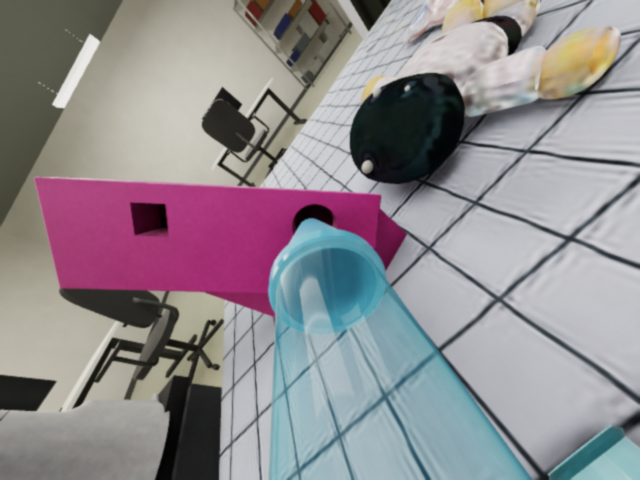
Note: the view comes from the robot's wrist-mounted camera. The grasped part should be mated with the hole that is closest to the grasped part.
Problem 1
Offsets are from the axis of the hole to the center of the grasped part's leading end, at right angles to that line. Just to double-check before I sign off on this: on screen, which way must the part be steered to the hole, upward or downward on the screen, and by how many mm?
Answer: Upward, 0.9 mm
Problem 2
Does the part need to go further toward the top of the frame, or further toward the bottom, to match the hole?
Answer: Further toward the top
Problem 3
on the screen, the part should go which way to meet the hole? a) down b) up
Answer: b
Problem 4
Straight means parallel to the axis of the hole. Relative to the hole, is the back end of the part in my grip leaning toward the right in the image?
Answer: Yes
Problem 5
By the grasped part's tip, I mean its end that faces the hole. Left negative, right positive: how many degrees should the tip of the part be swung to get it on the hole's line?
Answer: 5.9°
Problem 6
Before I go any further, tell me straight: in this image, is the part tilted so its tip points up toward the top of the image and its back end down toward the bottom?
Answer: Yes
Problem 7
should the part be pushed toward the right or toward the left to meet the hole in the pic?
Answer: toward the right
